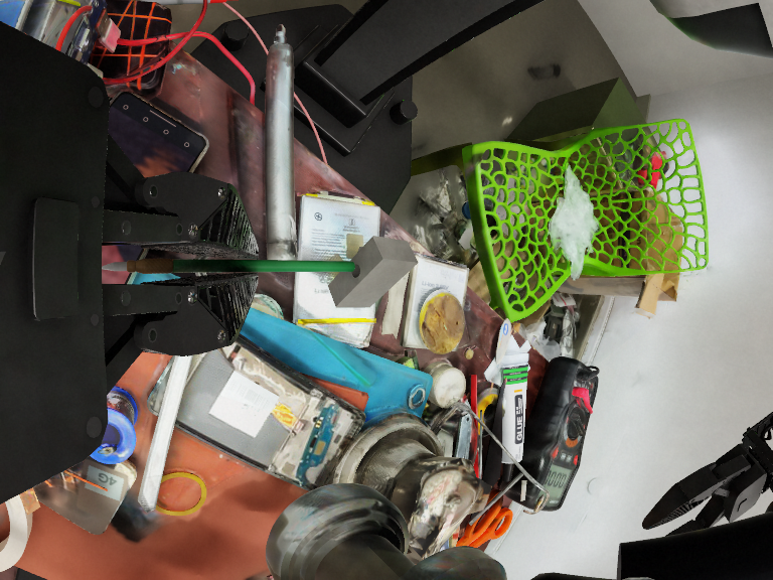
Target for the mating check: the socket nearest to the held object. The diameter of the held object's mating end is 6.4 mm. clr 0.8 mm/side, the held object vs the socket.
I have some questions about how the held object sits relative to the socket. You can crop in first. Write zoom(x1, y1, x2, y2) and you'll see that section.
zoom(300, 200, 410, 310)
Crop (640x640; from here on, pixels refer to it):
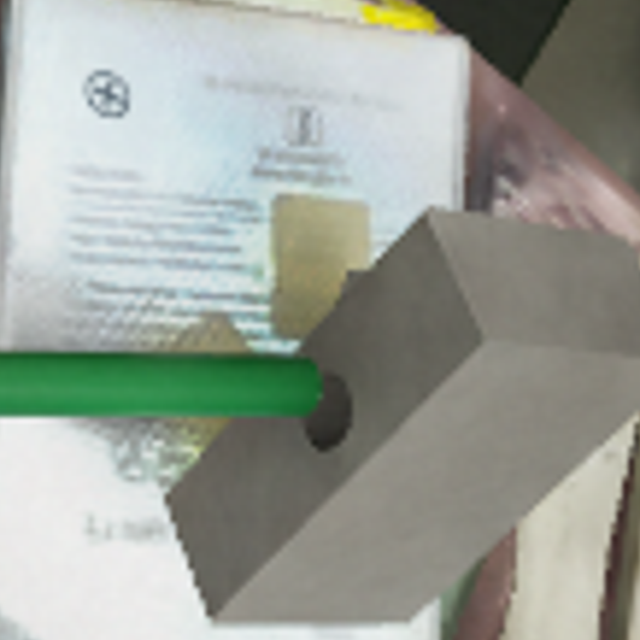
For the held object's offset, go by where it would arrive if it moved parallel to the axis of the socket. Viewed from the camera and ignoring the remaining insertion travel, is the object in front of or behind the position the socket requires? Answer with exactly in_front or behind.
behind
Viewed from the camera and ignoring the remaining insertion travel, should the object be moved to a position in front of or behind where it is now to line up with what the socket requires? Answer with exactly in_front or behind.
in_front
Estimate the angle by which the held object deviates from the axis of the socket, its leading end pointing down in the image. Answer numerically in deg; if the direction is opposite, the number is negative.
-3
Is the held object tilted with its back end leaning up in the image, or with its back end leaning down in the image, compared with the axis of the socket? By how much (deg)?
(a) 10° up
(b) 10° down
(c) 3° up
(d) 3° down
d
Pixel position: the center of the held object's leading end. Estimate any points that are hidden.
(305, 385)
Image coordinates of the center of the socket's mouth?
(326, 411)
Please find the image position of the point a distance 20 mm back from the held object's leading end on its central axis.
(149, 384)
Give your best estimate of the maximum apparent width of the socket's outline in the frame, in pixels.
78
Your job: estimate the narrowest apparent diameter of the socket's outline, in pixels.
50
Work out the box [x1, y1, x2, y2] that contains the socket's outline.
[301, 372, 351, 450]
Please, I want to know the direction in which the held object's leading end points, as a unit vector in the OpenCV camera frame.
[0.71, -0.03, 0.70]
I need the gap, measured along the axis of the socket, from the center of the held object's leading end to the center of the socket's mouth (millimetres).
2
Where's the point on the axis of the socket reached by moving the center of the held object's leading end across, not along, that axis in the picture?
(314, 410)
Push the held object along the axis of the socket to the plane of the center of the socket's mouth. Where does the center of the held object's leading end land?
(317, 386)
